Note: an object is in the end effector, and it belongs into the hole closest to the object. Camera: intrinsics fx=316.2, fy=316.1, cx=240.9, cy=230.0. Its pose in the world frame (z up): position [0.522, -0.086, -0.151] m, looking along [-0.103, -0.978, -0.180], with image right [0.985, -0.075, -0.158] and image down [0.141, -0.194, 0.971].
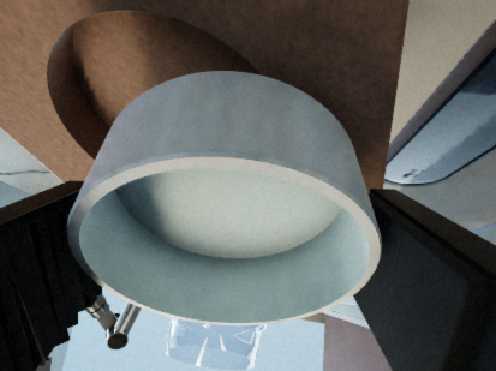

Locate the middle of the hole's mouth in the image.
(172, 138)
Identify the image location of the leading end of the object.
(230, 188)
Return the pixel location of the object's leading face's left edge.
(106, 154)
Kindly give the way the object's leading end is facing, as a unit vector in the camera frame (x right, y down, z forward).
[0.04, -0.79, 0.61]
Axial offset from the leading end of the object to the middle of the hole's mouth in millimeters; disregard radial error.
14.5 mm
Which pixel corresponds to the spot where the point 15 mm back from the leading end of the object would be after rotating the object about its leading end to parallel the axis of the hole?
(219, 233)
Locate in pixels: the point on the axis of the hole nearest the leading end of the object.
(158, 174)
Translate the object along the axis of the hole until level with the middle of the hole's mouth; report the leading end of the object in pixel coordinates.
(239, 150)
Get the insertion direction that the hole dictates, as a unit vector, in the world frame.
[0.00, -0.32, -0.95]
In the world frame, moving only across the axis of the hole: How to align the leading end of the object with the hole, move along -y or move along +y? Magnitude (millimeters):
2.0 mm +y
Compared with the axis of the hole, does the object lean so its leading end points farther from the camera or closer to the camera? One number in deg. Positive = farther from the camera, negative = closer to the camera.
10.0
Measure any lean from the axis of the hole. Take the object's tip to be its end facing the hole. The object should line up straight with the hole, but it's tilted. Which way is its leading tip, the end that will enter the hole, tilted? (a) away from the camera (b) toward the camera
a
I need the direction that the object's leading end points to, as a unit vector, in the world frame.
[-0.14, -0.44, -0.89]
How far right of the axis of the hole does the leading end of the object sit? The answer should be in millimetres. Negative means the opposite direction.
20.7
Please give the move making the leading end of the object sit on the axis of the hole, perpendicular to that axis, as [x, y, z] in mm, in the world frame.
[-21.1, 2.0, -0.7]
